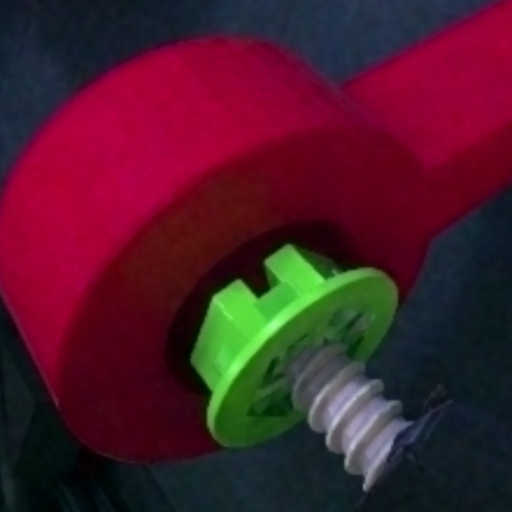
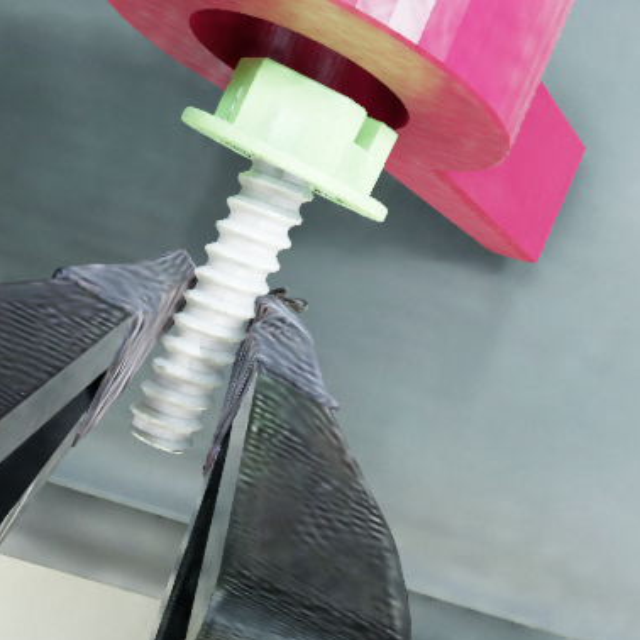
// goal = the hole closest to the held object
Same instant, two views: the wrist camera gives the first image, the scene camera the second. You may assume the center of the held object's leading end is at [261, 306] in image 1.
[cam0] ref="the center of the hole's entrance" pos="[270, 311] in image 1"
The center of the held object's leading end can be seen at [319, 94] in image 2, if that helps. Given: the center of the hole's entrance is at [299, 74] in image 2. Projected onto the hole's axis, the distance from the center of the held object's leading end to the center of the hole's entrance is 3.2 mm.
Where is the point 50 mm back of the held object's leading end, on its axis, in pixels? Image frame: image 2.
[181, 385]

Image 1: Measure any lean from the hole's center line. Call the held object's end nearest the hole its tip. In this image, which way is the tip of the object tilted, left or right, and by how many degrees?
Left, 3 degrees

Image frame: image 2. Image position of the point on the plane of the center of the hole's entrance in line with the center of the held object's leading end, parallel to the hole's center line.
[328, 74]

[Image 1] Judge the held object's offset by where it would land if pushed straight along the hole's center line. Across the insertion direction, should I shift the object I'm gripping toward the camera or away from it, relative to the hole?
I should shift it away from the camera.

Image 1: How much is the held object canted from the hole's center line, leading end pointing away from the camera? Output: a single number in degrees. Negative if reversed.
-8

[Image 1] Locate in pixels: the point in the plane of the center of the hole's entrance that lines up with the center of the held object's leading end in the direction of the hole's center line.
[250, 293]

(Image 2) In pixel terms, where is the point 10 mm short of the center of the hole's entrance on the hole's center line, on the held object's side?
[275, 133]

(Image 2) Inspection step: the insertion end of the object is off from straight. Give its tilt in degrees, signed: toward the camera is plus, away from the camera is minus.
8°

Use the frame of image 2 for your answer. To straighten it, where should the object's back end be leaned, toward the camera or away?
It should be leaned toward the camera.

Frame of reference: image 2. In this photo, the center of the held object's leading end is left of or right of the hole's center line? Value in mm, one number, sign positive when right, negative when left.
4

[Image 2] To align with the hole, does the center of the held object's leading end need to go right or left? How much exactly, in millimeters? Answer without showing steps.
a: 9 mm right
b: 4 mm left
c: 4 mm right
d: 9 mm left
b
